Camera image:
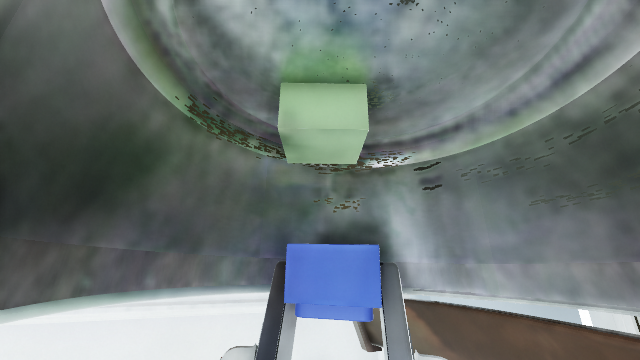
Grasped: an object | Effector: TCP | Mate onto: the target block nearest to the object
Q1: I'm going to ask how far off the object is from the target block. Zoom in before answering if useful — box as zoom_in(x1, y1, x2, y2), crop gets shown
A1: zoom_in(150, 40, 440, 330)
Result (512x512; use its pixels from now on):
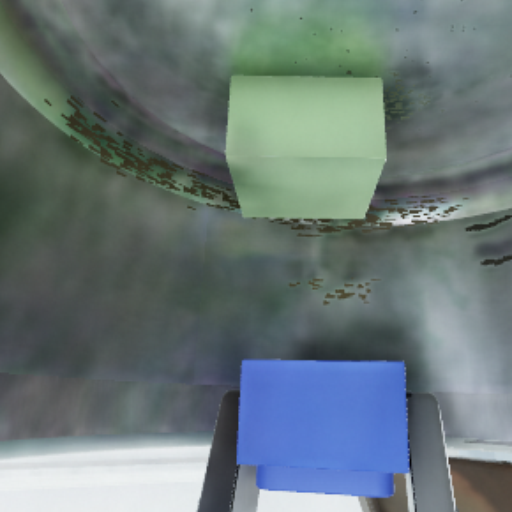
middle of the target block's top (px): [304, 192]
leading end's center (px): [330, 363]
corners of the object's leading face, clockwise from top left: [241, 359], [404, 361], [399, 366], [277, 364]
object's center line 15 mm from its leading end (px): [329, 435]
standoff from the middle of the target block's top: 36.6 mm
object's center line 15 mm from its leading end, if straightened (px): [331, 435]
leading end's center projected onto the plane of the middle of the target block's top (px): [327, 213]

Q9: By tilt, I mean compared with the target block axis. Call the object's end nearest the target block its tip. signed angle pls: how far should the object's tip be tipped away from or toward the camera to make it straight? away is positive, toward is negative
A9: +3°

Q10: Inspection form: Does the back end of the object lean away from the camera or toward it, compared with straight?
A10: The back end leans 3° away from the camera.

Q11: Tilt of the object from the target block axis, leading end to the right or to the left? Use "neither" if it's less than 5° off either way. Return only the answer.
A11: neither

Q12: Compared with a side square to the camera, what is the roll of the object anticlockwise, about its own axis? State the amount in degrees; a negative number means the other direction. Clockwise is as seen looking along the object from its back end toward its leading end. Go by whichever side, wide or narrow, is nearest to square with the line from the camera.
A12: 7

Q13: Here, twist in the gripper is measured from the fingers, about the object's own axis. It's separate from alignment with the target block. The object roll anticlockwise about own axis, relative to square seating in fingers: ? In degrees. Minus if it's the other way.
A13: 2

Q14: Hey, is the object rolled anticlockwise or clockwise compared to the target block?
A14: anticlockwise

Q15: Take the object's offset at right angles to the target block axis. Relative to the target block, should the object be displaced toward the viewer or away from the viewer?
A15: Toward the viewer

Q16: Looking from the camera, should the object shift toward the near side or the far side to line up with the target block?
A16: Near side
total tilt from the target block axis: 3°
